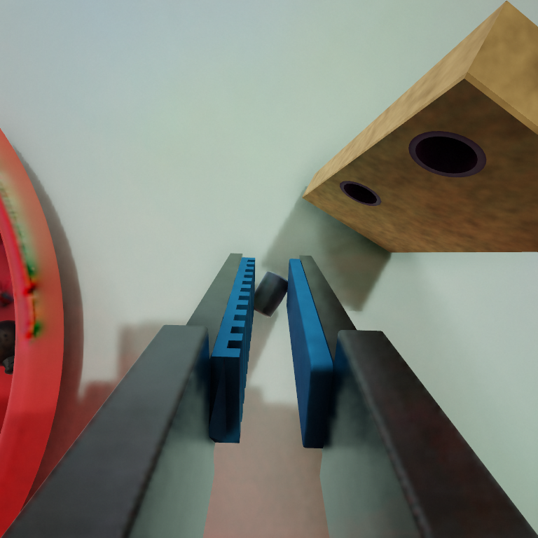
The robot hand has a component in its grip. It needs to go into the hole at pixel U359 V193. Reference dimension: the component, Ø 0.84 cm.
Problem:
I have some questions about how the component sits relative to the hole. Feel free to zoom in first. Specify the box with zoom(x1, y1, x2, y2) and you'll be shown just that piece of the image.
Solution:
zoom(240, 110, 440, 310)
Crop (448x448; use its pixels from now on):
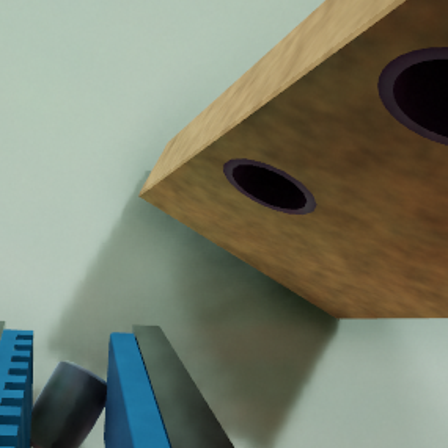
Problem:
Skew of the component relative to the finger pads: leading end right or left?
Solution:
right
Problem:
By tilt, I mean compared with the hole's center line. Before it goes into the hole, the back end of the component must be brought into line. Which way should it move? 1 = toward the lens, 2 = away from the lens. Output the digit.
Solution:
2
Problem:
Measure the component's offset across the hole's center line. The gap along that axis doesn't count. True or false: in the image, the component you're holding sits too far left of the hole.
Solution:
True
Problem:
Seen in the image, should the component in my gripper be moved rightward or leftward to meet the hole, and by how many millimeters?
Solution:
Rightward, 8.6 mm
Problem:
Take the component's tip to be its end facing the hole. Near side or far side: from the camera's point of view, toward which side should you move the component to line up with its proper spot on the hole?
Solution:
Near side
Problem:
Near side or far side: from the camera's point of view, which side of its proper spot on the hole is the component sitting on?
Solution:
Far side
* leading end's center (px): [87, 373]
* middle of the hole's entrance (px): [268, 187]
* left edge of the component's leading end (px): [60, 358]
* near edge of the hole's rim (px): [278, 173]
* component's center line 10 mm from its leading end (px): [50, 437]
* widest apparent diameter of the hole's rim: 81 px
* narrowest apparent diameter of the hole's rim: 31 px
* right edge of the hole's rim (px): [305, 206]
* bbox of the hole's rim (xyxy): [231, 164, 307, 209]
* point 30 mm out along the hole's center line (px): [149, 400]
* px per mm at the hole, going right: 8.2
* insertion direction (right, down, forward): [0.49, -0.87, 0.02]
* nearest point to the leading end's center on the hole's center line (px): [147, 405]
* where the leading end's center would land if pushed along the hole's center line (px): [196, 179]
